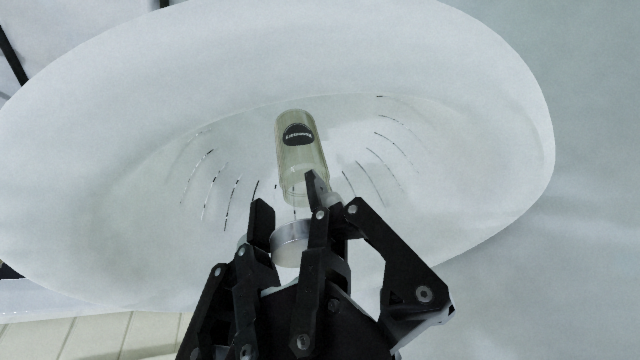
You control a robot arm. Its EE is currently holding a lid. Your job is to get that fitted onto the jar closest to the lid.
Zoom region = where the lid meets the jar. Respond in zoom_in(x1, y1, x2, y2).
zoom_in(240, 160, 360, 280)
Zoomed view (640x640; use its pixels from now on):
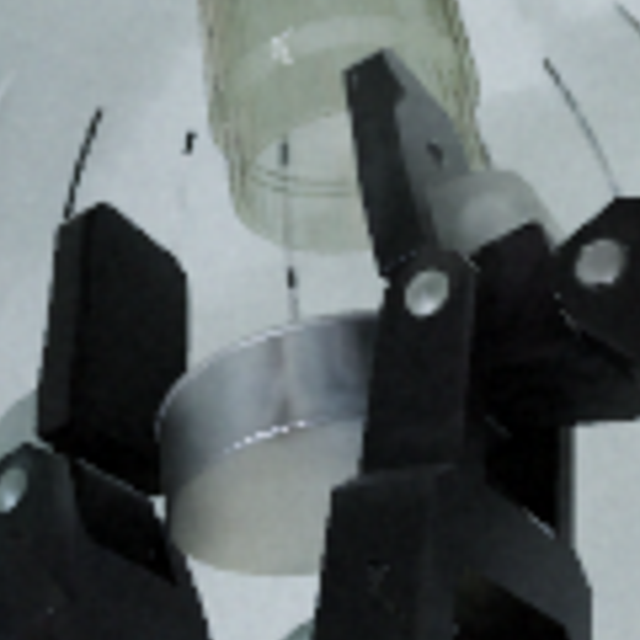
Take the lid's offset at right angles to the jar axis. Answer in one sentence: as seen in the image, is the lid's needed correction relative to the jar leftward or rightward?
Its needed correction is rightward.
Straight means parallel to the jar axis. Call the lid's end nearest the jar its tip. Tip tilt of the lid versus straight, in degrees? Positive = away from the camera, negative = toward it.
+3.8°
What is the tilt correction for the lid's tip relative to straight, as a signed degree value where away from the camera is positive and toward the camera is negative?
-3.8°
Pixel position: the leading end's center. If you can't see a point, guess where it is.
[331, 405]
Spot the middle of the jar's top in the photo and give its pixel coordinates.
[360, 184]
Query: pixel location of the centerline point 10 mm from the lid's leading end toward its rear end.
[342, 476]
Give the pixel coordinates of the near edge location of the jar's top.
[350, 104]
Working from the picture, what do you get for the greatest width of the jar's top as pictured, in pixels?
259 px
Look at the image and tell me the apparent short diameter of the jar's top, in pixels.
148 px
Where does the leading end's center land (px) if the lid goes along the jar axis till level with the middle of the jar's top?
[300, 194]
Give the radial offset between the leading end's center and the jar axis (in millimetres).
9 mm
